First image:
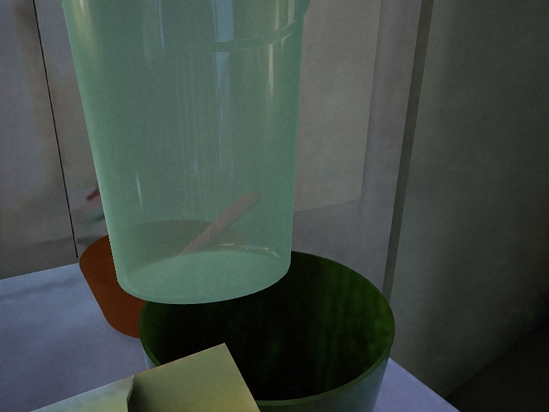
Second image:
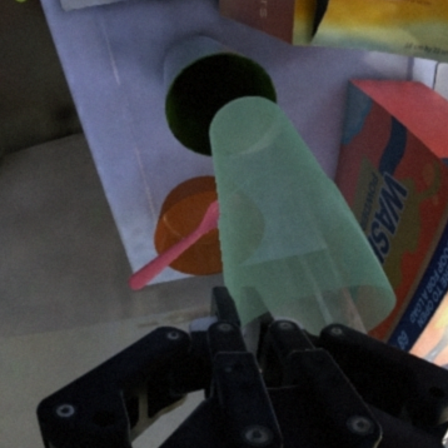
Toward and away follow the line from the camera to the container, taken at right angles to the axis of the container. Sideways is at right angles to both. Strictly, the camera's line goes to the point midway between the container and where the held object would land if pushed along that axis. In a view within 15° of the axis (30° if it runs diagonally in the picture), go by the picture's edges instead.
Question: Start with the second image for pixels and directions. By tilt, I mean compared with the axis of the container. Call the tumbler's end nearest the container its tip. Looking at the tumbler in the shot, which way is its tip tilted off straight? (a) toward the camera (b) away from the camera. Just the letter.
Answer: a

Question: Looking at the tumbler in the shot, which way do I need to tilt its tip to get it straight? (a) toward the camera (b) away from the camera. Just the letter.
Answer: b

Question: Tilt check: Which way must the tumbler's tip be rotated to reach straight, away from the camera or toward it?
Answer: The tip must be rotated 8° away from the camera.

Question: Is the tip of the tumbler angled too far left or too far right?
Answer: Too far right

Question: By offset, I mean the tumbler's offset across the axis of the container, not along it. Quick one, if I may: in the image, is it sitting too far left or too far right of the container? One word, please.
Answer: right

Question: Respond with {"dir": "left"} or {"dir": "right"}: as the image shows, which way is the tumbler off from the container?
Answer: {"dir": "right"}

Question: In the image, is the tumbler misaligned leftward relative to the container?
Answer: No

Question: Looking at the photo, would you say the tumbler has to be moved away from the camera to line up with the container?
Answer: No

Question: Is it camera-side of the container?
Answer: No.
